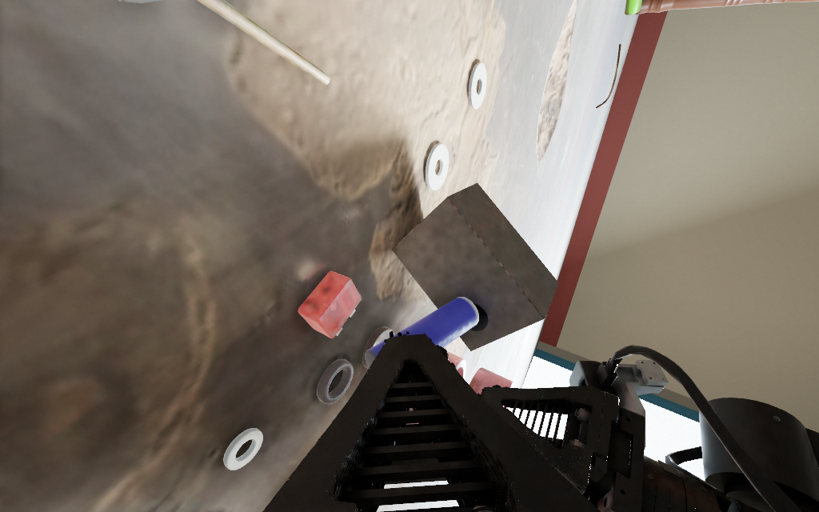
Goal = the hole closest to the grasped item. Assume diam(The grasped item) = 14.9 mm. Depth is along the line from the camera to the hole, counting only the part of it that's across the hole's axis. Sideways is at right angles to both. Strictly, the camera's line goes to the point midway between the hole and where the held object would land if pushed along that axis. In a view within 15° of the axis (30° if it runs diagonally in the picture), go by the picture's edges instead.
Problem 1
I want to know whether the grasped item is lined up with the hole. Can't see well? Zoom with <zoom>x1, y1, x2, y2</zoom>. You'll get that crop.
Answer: <zoom>410, 260, 510, 360</zoom>
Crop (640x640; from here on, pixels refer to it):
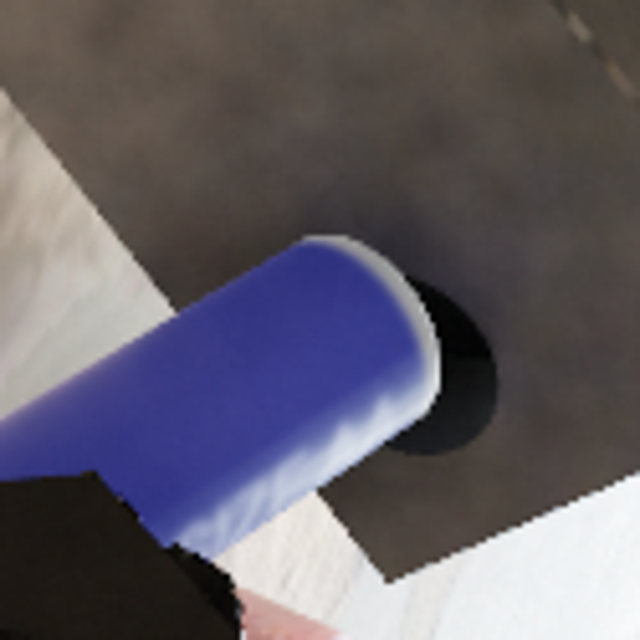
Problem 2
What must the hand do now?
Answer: Tilt the grasped item's rear end 15° right and 12° to the near side, pivoting on its leading end. Shift the grasped item 3.1 mm right and 4.2 mm to the far side. Then guide it straight in.
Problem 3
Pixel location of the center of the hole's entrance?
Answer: (396, 363)
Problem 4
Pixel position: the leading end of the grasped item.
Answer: (376, 317)
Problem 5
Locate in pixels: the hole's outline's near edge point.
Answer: (448, 296)
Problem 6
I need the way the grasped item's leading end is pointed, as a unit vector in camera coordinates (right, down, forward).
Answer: [0.77, -0.33, 0.55]
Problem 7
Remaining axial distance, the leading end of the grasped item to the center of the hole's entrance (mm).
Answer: 2.4 mm
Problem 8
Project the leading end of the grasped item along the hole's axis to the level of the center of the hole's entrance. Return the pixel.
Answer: (388, 302)
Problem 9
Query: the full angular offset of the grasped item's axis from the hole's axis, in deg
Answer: 19°
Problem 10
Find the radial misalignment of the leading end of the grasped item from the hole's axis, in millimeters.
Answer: 5.2 mm
